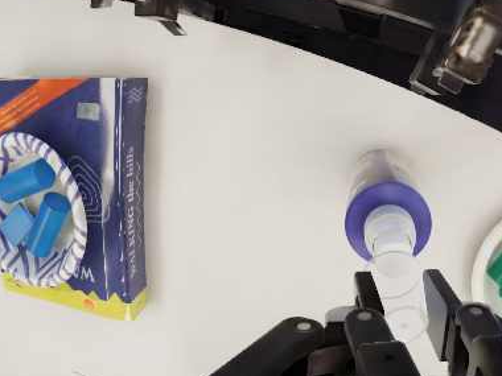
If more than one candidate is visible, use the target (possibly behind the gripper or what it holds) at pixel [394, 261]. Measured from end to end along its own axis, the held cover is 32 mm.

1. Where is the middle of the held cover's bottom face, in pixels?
(391, 275)
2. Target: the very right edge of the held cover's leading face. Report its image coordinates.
(421, 269)
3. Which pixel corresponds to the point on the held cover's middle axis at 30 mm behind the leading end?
(403, 323)
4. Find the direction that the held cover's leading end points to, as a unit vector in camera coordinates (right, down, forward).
[0.00, -0.52, 0.85]
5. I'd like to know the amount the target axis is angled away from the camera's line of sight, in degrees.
24°
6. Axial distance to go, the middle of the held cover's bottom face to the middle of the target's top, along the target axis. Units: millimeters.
13.1 mm
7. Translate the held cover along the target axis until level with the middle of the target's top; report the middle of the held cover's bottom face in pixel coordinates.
(390, 263)
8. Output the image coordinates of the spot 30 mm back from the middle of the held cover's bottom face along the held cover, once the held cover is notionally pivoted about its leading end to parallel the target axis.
(395, 310)
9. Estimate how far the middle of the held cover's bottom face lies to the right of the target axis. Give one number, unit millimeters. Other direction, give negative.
-1.8
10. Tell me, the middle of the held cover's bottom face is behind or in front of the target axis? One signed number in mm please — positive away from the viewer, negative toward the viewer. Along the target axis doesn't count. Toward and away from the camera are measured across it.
0.3
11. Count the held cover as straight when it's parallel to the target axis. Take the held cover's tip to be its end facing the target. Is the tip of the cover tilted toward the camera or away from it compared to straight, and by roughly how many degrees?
Toward the camera, 13°
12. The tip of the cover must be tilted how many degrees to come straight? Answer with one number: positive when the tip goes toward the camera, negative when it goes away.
-13°
